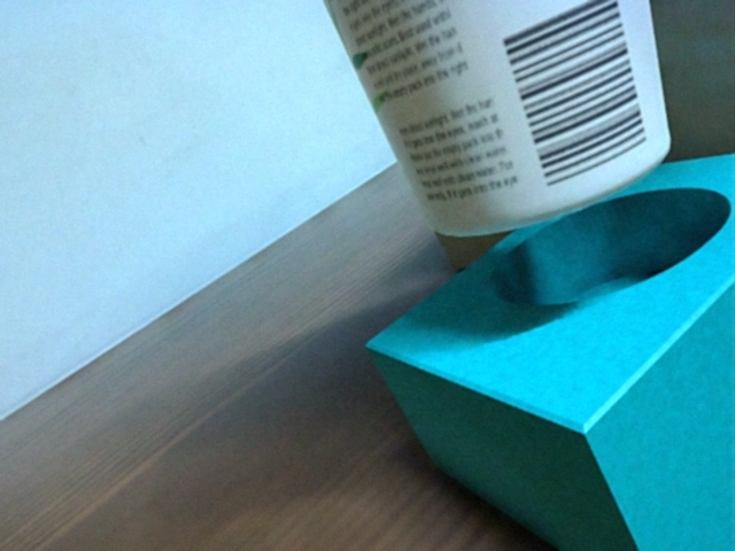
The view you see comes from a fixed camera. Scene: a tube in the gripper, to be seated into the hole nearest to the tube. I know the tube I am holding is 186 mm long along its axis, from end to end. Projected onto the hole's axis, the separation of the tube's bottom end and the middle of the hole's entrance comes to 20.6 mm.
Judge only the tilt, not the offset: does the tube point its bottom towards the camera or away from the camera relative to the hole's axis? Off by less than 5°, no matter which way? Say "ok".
ok
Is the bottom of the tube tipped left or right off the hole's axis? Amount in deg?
5° left
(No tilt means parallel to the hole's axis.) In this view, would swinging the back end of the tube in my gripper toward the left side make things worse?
No
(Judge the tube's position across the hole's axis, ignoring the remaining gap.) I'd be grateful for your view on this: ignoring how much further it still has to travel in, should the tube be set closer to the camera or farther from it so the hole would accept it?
farther
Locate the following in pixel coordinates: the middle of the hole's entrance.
(597, 242)
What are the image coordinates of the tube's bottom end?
(538, 185)
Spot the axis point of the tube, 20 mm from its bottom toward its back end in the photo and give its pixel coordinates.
(509, 90)
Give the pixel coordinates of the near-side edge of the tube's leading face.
(550, 223)
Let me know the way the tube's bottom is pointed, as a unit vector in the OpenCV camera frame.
[0.39, 0.87, 0.31]
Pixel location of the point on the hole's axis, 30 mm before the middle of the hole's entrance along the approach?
(547, 122)
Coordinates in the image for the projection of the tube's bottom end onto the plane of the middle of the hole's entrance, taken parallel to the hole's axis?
(574, 269)
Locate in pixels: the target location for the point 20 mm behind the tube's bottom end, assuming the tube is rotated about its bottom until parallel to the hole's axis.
(500, 95)
